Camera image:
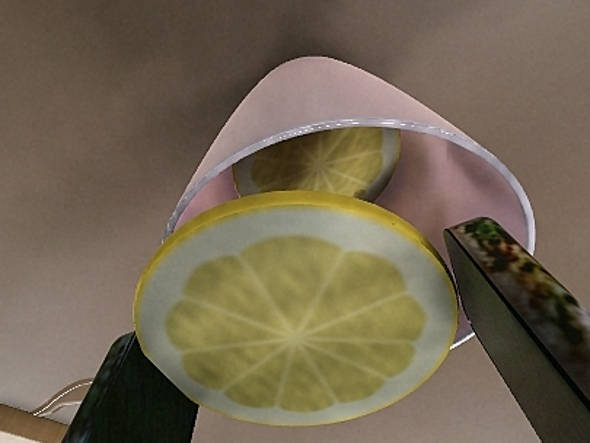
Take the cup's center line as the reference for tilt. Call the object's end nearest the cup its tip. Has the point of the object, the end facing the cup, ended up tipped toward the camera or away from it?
Away from it

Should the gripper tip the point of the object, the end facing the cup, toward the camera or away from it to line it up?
Toward the camera

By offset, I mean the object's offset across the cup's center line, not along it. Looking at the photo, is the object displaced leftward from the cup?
Yes

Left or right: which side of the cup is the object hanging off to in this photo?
left

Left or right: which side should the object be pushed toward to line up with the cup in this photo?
right
